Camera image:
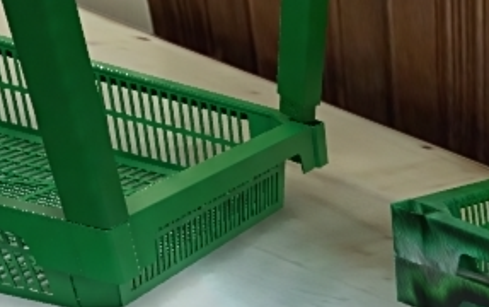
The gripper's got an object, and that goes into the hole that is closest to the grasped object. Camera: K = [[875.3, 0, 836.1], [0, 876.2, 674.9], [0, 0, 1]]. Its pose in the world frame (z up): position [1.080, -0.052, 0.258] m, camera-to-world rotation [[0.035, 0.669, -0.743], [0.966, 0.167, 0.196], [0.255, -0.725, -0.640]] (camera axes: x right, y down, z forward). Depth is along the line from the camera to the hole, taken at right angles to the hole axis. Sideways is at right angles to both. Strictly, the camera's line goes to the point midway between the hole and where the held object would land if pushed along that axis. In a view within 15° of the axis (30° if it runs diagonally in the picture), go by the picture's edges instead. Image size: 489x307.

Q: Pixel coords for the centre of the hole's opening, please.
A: (305, 120)

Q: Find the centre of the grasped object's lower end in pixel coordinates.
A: (296, 115)

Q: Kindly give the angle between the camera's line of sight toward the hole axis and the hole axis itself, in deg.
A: 75.4

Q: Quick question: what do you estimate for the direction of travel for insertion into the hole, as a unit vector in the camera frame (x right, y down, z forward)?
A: [-0.25, 0.72, 0.64]

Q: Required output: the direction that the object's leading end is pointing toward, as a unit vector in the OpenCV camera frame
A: [-0.43, 0.68, 0.59]

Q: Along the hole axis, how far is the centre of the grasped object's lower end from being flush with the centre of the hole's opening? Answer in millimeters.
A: 2 mm

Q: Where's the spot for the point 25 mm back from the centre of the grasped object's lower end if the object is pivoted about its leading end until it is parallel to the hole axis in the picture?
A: (291, 73)

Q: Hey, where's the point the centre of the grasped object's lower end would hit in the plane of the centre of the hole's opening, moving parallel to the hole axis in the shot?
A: (297, 119)

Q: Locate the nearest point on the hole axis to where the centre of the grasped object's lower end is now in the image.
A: (304, 117)

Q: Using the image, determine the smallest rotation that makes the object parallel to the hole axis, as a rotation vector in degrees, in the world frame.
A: [11, 0, 0]

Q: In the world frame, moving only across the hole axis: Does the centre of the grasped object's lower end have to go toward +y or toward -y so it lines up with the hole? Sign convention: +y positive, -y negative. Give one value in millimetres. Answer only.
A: 4

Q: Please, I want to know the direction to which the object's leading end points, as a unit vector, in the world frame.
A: [0.00, -0.19, -0.98]

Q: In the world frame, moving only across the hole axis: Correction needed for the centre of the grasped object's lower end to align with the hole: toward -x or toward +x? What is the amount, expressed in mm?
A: Unclear from this view: somewhere between 8 mm -x and 4 mm +x. A closer look or another angle would help.

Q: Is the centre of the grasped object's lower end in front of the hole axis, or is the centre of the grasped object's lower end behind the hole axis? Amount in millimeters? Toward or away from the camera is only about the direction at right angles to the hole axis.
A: Can't tell exactly from this view: probably between 3 mm in front and 14 mm behind. A closer look or another angle would help.

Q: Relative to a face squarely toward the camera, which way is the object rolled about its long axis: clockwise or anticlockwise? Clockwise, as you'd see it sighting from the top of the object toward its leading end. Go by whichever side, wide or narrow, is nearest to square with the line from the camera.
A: Clockwise

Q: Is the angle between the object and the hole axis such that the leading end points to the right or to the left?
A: Left

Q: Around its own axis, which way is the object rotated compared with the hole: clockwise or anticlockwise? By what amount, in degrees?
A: Hard to tell from this view: somewhere between 19.0° clockwise and 10.0° anticlockwise. I'd look again from closer, or from another side.
